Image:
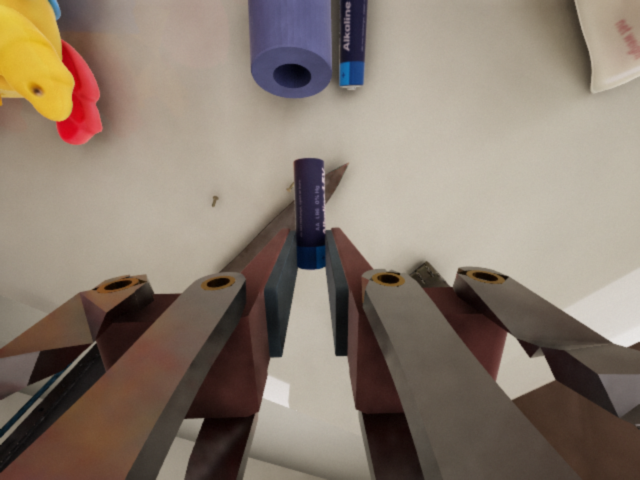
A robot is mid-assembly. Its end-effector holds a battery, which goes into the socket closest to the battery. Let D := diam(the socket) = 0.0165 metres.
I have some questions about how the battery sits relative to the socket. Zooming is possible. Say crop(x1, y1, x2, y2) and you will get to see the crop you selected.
crop(160, 0, 450, 290)
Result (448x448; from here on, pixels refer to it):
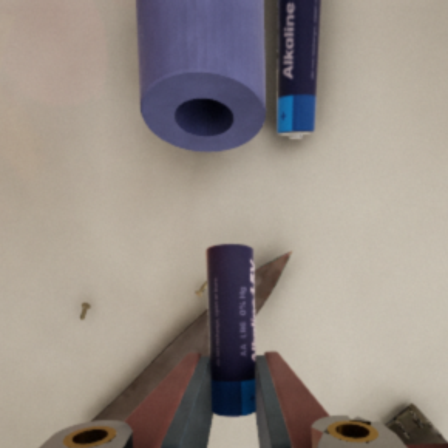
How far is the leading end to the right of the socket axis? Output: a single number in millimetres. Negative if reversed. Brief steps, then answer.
Leading end at x=229, y=248, socket at x=204, y=118
Gap along the axis ≈ 35.5 mm
Pushed straight in, it lands at x=226, y=122
Its miss has a component of 22.2 px right
Scale that way ≈ 3.54 px/mm
Offset = 22.2 / 3.54 = 6.3 mm
Answer: +6.3
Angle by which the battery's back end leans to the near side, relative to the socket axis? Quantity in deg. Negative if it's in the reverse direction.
-4
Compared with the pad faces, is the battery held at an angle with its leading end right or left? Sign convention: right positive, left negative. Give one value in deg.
0
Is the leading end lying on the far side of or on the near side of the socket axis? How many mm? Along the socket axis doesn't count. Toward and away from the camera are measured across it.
1.4 mm to the far side
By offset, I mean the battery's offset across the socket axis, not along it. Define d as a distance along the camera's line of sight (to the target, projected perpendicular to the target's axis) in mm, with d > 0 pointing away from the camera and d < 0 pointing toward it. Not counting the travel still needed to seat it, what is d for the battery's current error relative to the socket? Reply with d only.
1.4
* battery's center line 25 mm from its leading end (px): x=232, y=334
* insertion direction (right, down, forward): [-0.02, -1.00, -0.06]
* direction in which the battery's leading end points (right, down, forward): [-0.02, -0.99, -0.13]
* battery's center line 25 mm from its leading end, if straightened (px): x=232, y=334
